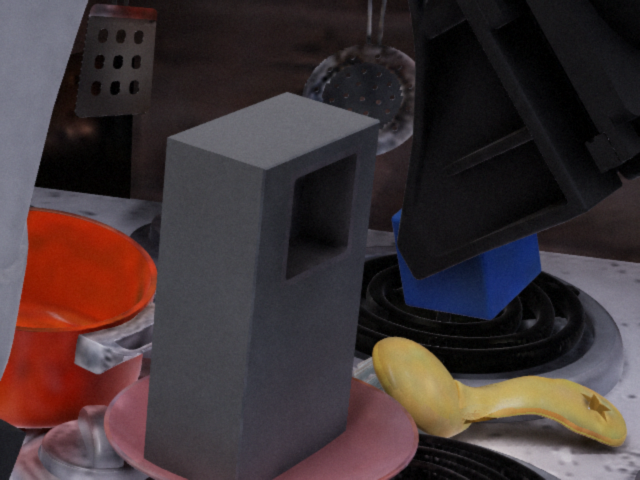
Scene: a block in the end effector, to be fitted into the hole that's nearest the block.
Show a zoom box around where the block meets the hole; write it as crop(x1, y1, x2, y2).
crop(140, 40, 520, 420)
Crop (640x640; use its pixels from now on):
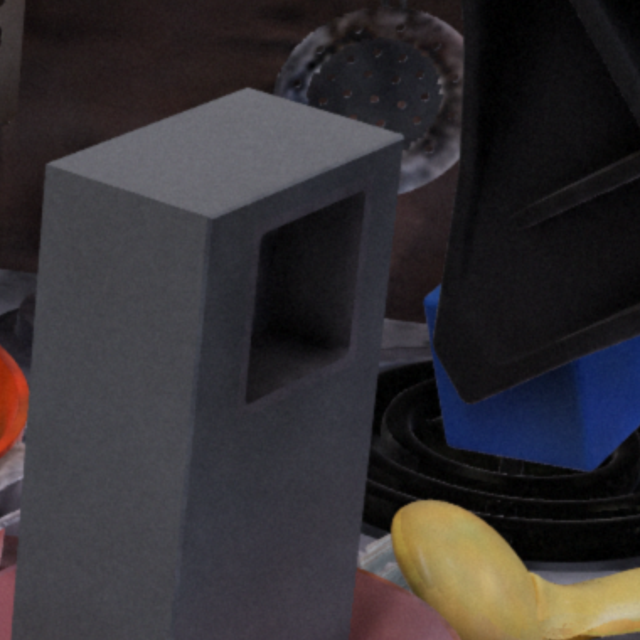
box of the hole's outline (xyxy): [244, 189, 366, 406]

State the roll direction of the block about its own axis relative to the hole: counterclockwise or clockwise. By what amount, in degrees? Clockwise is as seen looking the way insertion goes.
counterclockwise, 12 deg

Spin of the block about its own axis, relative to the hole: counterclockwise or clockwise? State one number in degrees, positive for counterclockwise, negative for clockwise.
12
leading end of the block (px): (477, 333)
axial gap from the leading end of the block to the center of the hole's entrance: 35.0 mm
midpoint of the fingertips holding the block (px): (496, 339)
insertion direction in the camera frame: [-0.83, -0.28, 0.49]

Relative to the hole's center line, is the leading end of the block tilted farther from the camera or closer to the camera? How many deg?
farther, 5 deg

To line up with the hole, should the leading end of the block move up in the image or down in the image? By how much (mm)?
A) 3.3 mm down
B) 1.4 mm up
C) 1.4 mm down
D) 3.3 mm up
A

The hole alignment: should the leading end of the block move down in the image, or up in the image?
down
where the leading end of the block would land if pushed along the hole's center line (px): (307, 277)
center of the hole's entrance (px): (306, 296)

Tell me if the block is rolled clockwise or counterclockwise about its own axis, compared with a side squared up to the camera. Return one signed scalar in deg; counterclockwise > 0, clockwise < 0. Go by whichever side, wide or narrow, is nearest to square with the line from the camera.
32

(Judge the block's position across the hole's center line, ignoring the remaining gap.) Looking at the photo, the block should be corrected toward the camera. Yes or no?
No

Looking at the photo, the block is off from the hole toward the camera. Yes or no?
Yes
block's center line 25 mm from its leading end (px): (604, 353)
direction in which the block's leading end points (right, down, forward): [-0.82, -0.13, 0.55]
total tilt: 9 deg
